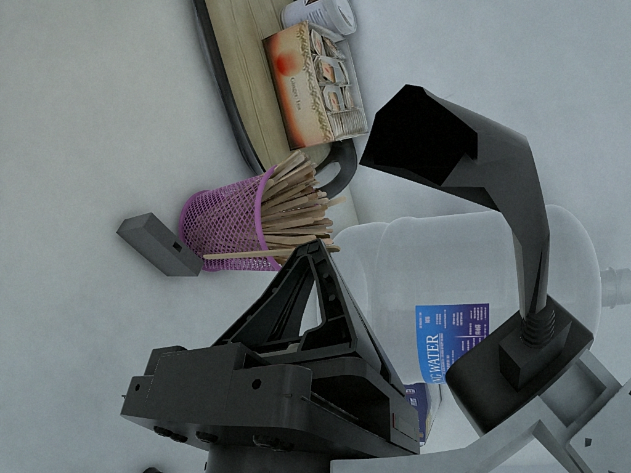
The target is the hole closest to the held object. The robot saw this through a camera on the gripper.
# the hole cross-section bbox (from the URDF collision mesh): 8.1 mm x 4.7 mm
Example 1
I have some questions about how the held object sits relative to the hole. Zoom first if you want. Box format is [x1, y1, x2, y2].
[140, 200, 240, 300]
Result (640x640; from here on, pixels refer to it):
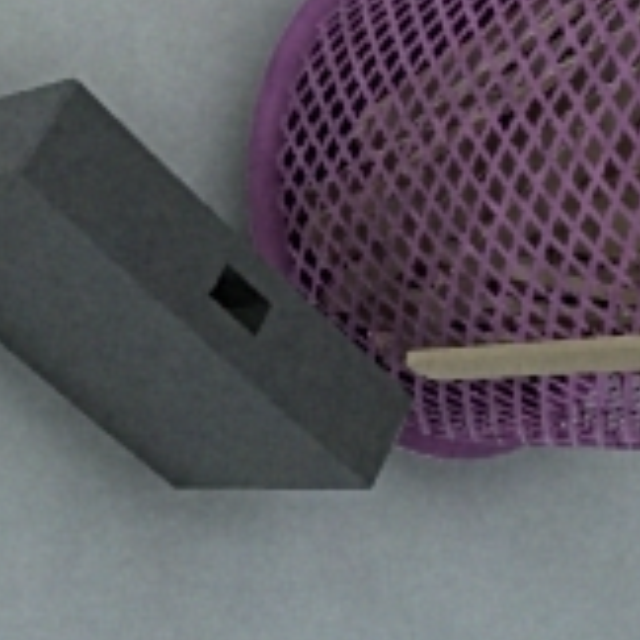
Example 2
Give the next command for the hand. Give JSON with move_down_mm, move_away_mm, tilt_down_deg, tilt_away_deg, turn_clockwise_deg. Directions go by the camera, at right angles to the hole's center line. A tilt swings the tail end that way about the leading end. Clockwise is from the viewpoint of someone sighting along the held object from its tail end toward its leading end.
{"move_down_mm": -8.9, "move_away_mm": -6.0, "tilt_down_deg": 0, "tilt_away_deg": 6, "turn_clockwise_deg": 10}
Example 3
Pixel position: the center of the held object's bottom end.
(416, 366)
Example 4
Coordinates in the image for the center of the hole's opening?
(241, 299)
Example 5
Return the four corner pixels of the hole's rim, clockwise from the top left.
(227, 262), (272, 304), (255, 337), (208, 295)
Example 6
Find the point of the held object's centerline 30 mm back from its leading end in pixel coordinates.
(588, 355)
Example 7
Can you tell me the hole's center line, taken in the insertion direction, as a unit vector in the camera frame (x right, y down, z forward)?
[-0.86, 0.08, 0.50]
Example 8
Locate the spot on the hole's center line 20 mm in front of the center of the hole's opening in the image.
(347, 289)
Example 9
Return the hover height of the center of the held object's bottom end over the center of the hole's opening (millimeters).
23.5 mm
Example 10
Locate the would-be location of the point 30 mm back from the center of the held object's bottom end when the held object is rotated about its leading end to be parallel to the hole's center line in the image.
(611, 354)
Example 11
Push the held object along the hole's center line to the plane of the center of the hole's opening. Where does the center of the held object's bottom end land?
(287, 374)
